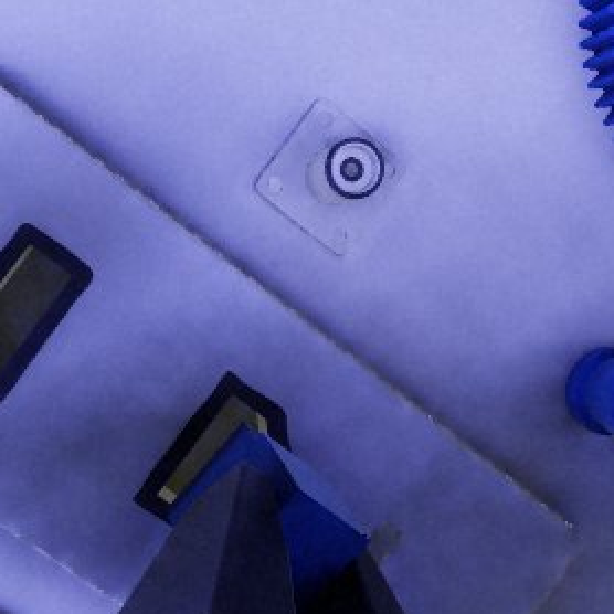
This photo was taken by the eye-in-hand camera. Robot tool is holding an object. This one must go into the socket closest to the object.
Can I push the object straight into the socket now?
Not yet. Tilt the object's tail end 6.9° to the left and 14.3° toward the top of the picture, pivoting on its leading end. Then slide it straight in.
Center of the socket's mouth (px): (221, 464)
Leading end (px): (225, 480)
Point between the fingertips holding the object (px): (261, 517)
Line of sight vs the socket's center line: 12.8°
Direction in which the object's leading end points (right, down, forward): [-0.28, -0.35, 0.89]
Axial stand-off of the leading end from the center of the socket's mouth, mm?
Hard to tell from nearly end-on: probably 0 to 14 mm. A look from the side would help.
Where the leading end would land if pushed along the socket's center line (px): (218, 468)
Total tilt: 16.0°
